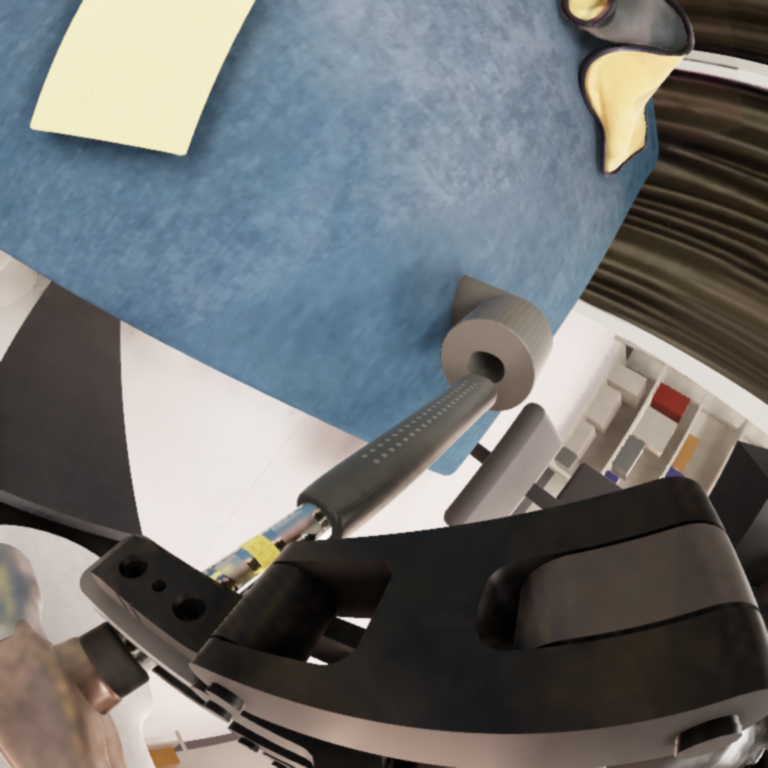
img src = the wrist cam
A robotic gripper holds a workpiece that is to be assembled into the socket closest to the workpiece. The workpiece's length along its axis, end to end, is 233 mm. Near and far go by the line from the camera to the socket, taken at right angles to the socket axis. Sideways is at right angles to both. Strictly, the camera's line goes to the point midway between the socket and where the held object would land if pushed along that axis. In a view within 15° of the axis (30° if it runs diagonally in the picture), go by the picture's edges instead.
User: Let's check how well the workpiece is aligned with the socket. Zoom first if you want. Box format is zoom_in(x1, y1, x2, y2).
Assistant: zoom_in(320, 300, 560, 540)
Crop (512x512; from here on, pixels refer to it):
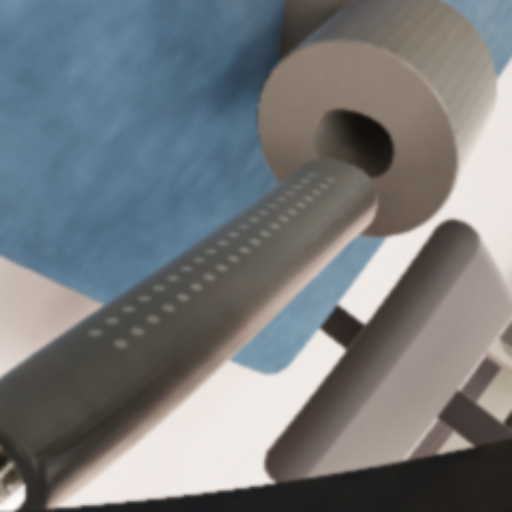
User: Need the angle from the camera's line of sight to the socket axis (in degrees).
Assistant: 35
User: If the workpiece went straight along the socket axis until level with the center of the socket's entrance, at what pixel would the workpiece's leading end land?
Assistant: (375, 144)
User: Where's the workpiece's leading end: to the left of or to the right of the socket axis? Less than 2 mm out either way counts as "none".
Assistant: Right
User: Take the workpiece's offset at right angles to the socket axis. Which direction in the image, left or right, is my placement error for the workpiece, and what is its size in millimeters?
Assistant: Right, 5 mm
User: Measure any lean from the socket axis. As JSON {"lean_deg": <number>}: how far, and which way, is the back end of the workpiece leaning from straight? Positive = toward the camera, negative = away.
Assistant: {"lean_deg": 12}
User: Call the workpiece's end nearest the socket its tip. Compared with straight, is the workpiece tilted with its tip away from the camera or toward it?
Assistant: It's tilted with its tip away from the camera.
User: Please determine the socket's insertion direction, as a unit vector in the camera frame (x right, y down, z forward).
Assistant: [0.57, -0.47, 0.67]
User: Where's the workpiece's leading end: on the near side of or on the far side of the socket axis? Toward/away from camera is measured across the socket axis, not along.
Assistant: Near side
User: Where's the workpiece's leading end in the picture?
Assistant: (338, 192)
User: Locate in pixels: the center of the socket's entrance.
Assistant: (352, 144)
